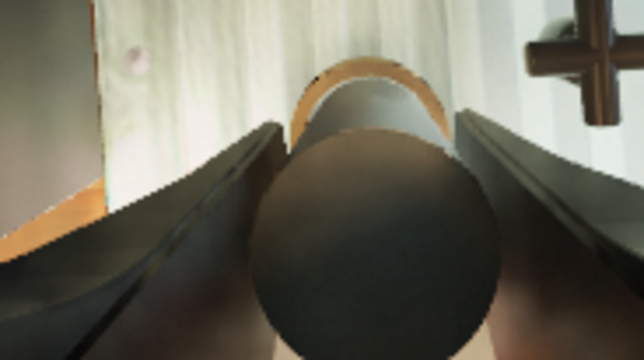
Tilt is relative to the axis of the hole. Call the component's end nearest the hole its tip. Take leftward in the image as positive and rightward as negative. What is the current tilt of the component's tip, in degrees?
-2°
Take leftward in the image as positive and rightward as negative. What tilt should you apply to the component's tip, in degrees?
2°
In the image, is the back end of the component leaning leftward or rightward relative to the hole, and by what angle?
Leftward, 2°
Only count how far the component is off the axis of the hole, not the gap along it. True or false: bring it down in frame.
True
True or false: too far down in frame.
False
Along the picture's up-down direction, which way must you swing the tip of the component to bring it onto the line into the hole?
Upward
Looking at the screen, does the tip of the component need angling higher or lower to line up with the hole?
Higher
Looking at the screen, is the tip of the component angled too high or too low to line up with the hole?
Too low
